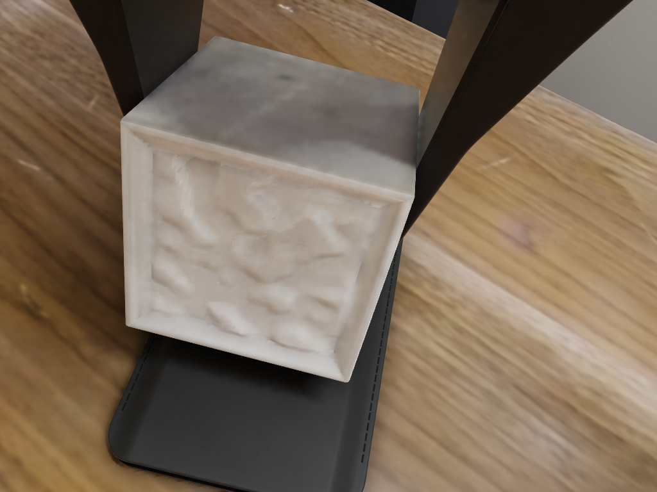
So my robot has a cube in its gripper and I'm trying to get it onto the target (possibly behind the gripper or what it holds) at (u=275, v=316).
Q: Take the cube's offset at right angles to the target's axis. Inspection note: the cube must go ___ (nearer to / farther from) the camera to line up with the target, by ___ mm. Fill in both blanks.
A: Nearer to, 5.2 mm

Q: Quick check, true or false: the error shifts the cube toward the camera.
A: False

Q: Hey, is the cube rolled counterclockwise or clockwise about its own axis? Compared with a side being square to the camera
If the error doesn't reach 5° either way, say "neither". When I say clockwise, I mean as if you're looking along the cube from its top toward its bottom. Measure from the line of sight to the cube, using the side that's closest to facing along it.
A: Clockwise

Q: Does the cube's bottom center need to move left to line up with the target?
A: No

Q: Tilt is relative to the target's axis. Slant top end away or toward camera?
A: toward
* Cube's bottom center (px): [264, 282]
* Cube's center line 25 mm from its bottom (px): [278, 206]
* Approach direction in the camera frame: [-0.10, 0.59, 0.80]
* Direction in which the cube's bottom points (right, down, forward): [-0.20, 0.77, 0.60]
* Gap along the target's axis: 9.7 mm
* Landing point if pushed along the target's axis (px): [264, 300]
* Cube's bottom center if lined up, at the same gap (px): [276, 299]
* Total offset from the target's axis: 6.1 mm
